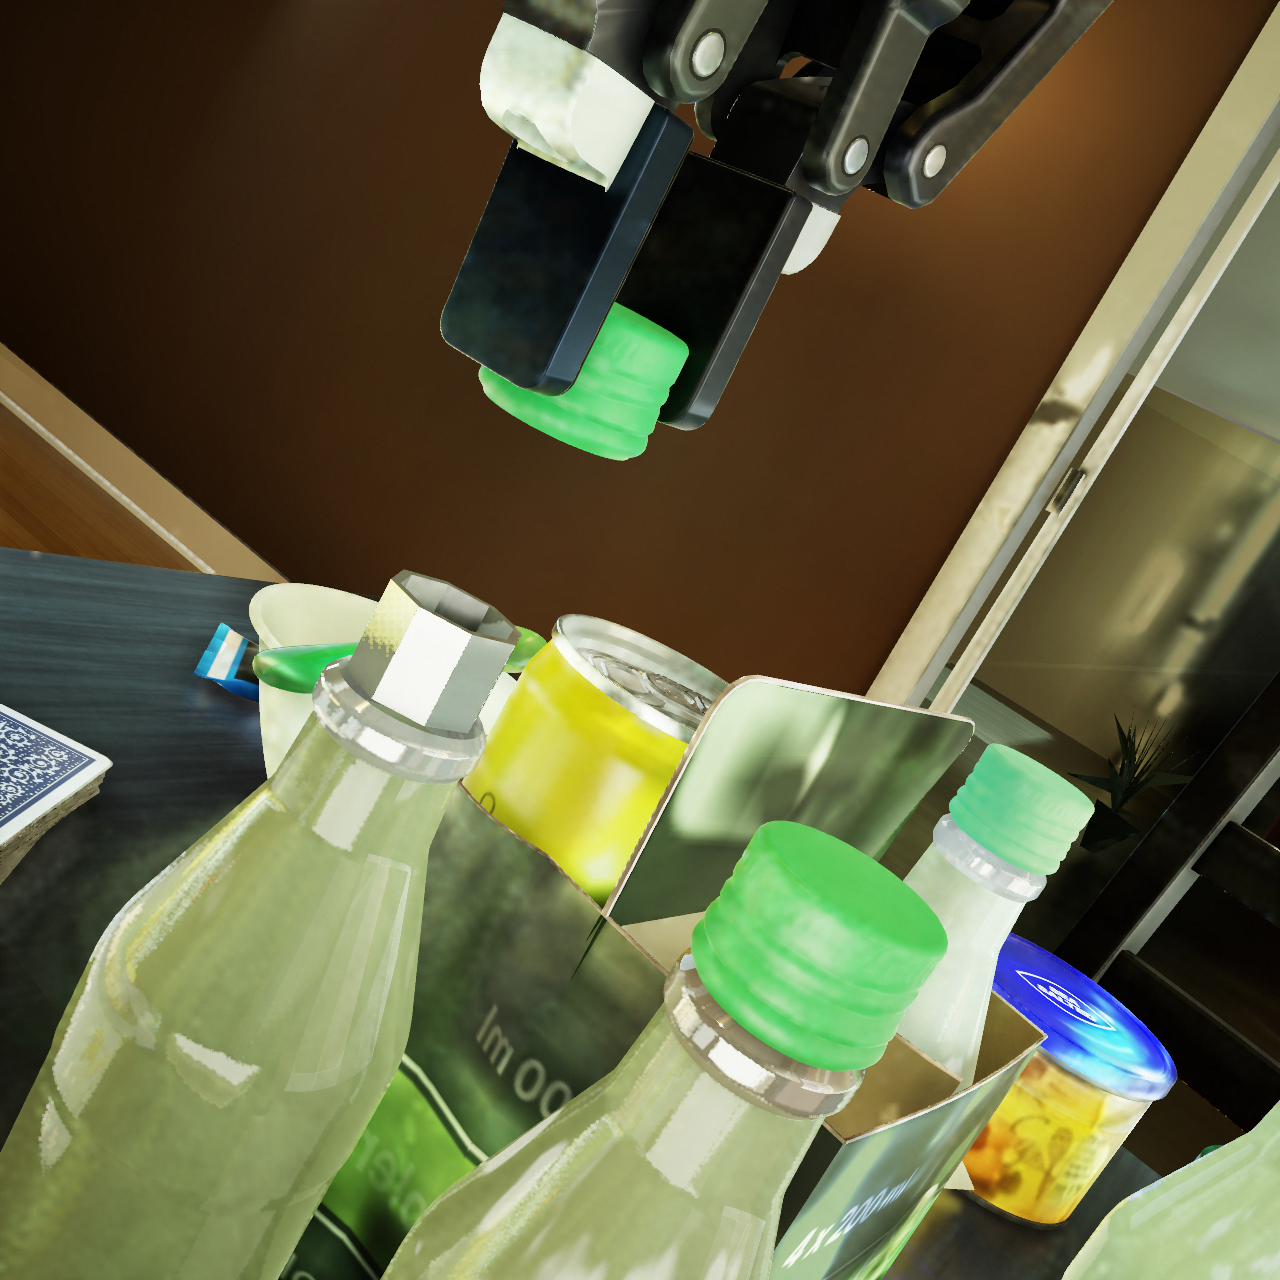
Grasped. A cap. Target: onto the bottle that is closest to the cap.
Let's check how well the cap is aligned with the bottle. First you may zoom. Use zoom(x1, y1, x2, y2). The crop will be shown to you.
zoom(310, 280, 770, 740)
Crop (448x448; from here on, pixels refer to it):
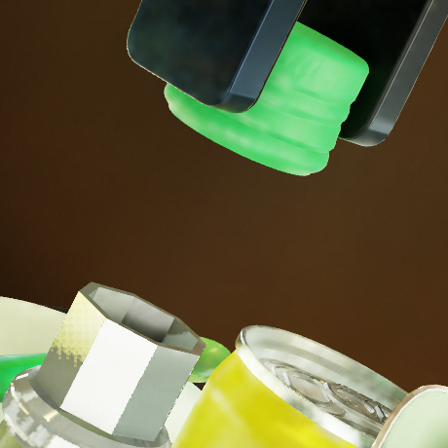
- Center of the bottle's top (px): [144, 318]
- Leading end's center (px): [240, 139]
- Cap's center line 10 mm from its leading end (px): [269, 77]
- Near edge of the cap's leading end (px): [233, 153]
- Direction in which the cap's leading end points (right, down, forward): [-0.44, 0.85, 0.29]
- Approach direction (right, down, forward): [-0.48, 0.85, 0.21]

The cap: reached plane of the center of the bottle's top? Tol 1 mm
No
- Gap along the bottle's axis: 28.1 mm
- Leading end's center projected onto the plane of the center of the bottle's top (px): [155, 303]
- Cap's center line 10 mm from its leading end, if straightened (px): [272, 78]

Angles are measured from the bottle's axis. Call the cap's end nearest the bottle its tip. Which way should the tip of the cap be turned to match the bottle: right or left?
Left

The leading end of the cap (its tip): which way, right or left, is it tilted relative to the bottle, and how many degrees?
Right, 3°

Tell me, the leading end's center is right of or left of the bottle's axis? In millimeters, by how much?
Right, 0.3 mm

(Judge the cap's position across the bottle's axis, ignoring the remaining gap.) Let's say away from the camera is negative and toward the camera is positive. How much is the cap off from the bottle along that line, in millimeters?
-10.5 mm

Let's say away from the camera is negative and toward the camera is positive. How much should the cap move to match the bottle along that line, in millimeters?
+10.5 mm

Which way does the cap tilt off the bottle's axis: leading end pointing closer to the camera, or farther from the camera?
Farther

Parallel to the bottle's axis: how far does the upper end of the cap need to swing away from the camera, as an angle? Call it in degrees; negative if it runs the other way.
4
